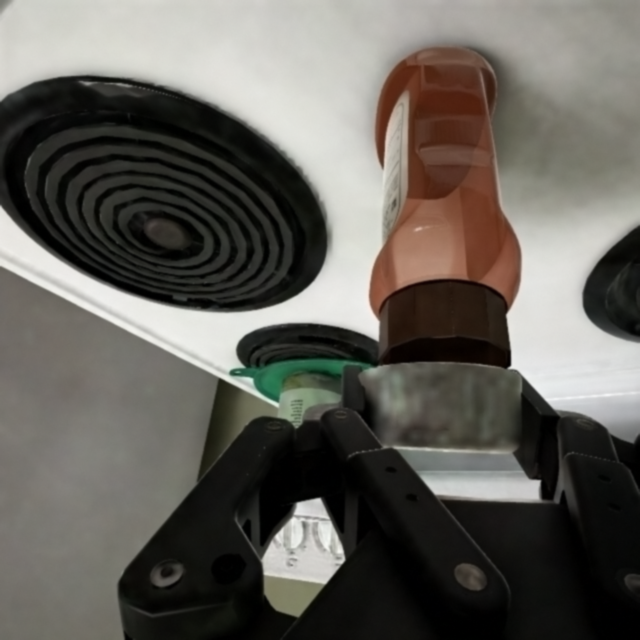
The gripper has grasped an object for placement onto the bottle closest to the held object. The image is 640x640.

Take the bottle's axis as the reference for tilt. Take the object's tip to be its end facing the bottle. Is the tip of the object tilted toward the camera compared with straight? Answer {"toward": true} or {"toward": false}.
{"toward": true}

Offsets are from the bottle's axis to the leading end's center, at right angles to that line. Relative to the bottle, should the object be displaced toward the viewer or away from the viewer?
Away from the viewer

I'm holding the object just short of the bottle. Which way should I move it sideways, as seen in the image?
Right.

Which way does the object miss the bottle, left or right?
left
